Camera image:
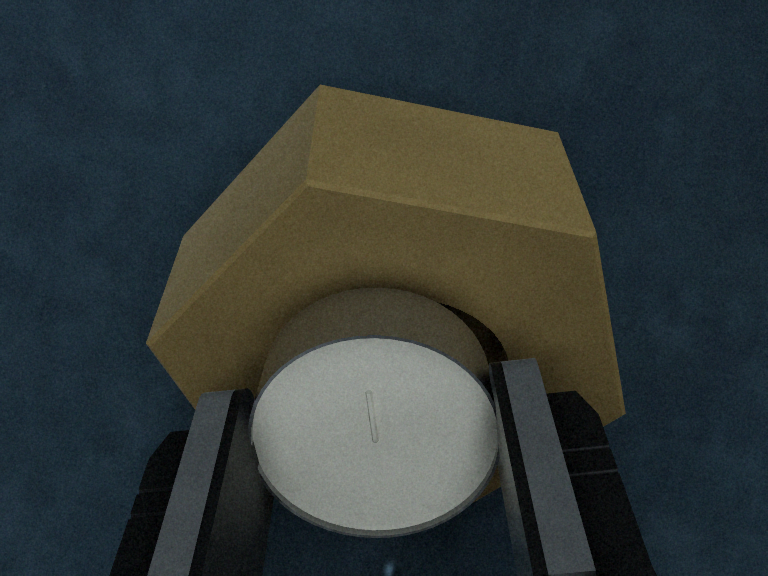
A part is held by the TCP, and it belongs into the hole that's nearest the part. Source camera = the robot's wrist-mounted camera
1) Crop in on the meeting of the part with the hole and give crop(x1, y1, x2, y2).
crop(170, 120, 600, 550)
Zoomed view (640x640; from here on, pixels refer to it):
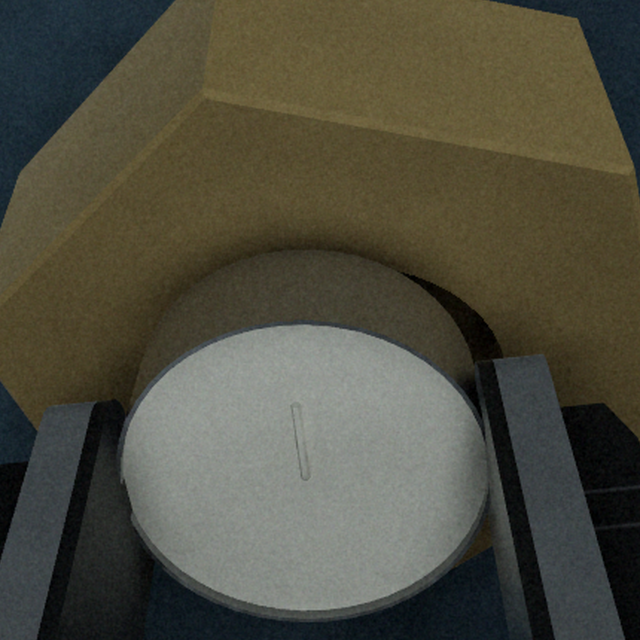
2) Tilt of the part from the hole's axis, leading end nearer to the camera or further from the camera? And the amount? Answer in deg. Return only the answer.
further, 13°
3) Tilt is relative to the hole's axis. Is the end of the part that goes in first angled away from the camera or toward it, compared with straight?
away
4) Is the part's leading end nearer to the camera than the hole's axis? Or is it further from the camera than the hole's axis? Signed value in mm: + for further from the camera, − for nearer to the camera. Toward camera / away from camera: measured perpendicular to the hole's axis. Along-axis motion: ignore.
-6
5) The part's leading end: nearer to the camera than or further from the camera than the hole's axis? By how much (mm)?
nearer, 6 mm
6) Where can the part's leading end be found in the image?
(307, 397)
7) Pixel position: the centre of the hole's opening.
(337, 390)
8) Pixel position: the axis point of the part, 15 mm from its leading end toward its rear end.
(304, 483)
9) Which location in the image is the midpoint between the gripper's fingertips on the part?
(306, 482)
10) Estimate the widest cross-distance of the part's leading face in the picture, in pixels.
337 px
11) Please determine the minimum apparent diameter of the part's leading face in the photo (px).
279 px
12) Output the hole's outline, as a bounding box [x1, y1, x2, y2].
[169, 265, 506, 494]
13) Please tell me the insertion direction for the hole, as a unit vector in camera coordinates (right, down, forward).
[0.00, -0.65, 0.76]
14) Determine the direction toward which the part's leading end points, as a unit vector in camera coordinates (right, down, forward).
[0.01, -0.45, 0.89]
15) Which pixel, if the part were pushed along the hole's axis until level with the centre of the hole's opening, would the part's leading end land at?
(308, 356)
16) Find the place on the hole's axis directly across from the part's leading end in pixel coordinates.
(338, 432)
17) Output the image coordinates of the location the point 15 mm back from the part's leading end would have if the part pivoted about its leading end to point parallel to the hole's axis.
(307, 507)
